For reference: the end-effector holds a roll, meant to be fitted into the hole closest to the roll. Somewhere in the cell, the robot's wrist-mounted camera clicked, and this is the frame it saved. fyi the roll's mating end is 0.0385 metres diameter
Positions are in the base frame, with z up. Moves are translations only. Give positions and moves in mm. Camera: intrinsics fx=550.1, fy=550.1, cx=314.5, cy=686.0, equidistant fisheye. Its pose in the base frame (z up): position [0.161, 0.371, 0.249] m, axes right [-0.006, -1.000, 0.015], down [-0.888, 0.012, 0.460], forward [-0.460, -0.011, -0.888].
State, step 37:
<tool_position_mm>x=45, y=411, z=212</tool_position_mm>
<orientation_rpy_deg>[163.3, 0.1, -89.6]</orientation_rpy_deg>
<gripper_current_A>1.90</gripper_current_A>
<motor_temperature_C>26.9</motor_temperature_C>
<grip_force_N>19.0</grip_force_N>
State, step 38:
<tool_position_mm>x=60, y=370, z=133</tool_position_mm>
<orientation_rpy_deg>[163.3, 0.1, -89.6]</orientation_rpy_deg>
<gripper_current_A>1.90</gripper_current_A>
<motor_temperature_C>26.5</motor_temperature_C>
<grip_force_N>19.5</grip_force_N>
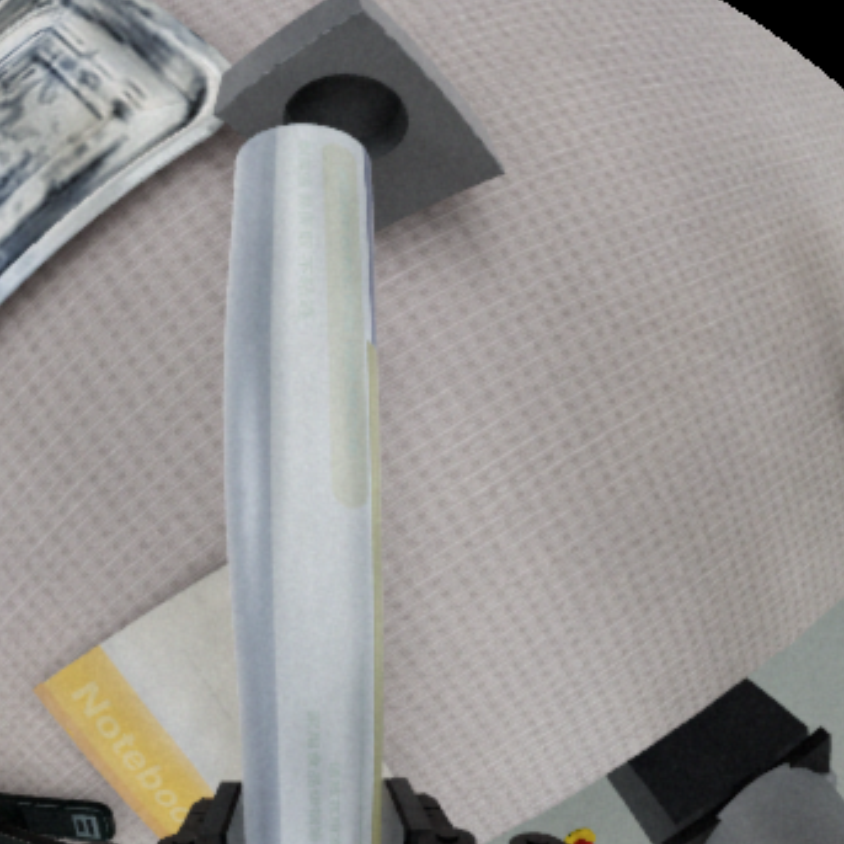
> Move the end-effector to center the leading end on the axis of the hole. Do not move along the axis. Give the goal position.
x=60, y=356, z=133
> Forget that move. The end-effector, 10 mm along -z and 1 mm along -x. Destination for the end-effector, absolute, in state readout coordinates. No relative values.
x=59, y=370, z=123
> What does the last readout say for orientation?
[163.3, 0.1, -89.6]
